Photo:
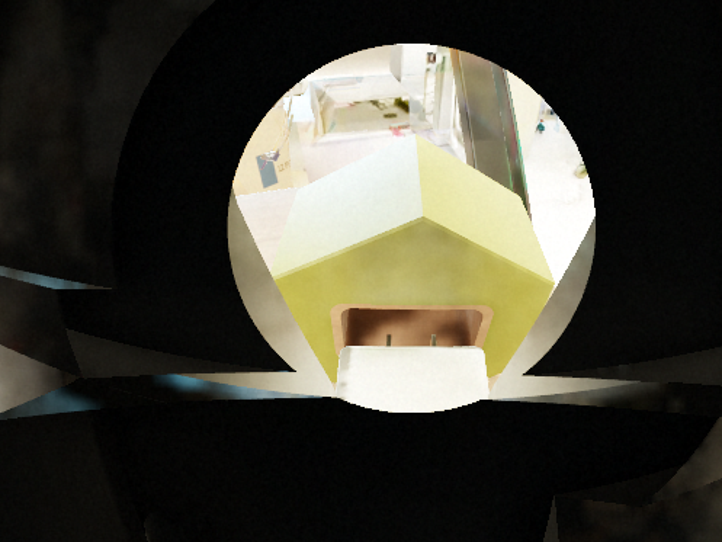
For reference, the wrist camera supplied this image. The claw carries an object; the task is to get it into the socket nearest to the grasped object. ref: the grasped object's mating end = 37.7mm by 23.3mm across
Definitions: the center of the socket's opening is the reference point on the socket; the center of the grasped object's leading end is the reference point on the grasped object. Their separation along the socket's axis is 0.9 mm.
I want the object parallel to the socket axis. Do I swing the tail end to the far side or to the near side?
Near side

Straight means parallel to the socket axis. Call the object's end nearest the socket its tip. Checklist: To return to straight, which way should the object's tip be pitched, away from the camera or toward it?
The tip should be pitched 4° away from the camera.

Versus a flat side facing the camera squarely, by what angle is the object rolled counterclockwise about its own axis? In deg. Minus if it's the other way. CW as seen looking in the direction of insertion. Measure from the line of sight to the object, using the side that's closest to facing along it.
-2

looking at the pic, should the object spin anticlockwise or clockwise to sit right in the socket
clockwise

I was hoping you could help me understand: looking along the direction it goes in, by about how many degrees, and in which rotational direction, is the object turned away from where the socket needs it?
2° counterclockwise

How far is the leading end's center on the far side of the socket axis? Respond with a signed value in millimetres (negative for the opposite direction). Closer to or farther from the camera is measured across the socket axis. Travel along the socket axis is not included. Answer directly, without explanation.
0.4

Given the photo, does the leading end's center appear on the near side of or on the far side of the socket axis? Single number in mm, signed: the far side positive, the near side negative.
0.4

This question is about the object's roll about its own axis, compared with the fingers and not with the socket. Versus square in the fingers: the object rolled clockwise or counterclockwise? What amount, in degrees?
Clockwise, 1 degree

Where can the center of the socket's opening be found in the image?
x=410, y=336

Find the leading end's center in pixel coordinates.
x=411, y=339

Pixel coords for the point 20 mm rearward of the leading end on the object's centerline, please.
x=412, y=402

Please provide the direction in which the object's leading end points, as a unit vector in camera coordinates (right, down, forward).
[-0.01, -0.63, 0.78]

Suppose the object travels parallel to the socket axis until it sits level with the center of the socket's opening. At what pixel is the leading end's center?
x=411, y=337
